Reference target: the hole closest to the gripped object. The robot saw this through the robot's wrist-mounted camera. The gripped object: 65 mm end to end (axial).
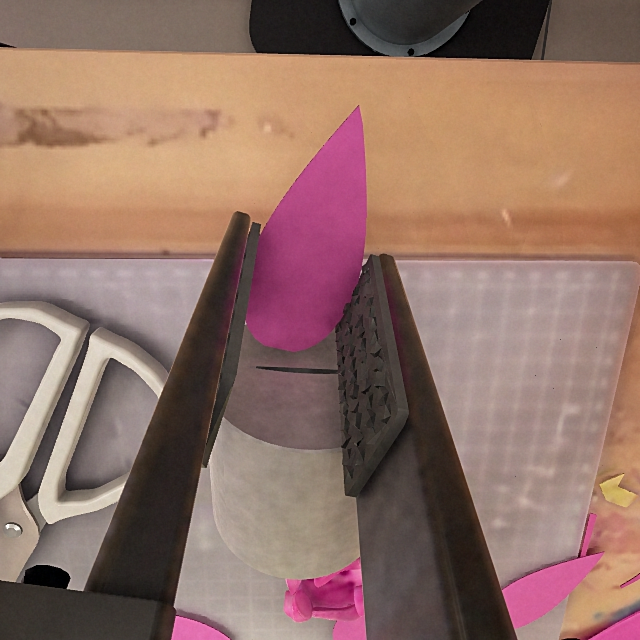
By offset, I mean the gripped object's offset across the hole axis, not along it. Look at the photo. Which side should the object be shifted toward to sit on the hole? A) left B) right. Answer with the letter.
B
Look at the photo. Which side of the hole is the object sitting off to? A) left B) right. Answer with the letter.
A
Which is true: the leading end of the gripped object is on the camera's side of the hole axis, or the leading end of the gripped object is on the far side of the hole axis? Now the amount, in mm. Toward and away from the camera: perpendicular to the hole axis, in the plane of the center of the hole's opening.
far side, 6 mm
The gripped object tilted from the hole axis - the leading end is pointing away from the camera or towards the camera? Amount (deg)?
away, 3°
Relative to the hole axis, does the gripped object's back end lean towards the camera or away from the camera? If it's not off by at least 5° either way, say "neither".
neither
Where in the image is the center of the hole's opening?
(308, 370)
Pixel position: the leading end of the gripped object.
(279, 348)
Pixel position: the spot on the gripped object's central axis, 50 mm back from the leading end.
(336, 176)
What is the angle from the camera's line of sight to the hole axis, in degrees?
49°
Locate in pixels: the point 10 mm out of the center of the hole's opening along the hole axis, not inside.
(310, 340)
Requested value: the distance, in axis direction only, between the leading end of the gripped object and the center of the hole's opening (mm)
3 mm
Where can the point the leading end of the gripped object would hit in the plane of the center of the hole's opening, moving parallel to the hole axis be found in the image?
(278, 355)
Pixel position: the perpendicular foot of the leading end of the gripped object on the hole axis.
(308, 363)
